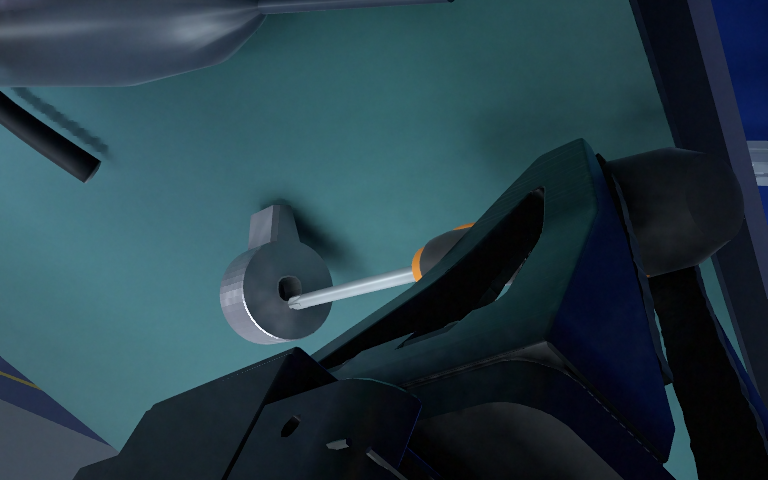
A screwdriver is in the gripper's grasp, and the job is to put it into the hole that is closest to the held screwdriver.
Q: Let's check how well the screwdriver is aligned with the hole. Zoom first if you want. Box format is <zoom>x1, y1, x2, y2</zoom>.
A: <zoom>240, 260, 340, 360</zoom>
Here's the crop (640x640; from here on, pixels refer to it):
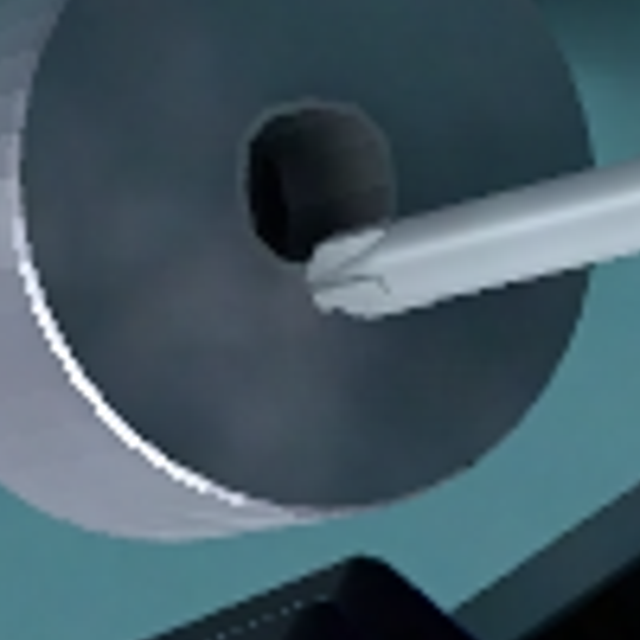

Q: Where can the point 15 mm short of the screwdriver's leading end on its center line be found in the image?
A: [452, 250]

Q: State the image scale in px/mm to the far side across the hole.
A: 17.6

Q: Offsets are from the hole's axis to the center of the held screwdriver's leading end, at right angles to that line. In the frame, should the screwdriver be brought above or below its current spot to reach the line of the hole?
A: Above

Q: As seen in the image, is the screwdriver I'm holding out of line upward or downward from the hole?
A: downward

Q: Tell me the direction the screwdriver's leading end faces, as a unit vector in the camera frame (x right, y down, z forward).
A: [-0.53, 0.17, 0.83]

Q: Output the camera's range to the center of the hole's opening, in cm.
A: 27.9 cm

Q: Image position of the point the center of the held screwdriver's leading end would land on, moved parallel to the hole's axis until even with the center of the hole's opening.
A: [313, 285]

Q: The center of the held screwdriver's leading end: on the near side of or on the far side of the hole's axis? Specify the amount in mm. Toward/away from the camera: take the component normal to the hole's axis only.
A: 2 mm to the near side

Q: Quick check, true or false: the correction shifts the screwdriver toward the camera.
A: False

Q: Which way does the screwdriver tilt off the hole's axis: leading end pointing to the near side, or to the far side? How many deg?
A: 1° to the far side

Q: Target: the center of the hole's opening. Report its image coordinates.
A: [317, 187]

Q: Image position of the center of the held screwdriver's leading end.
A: [317, 284]
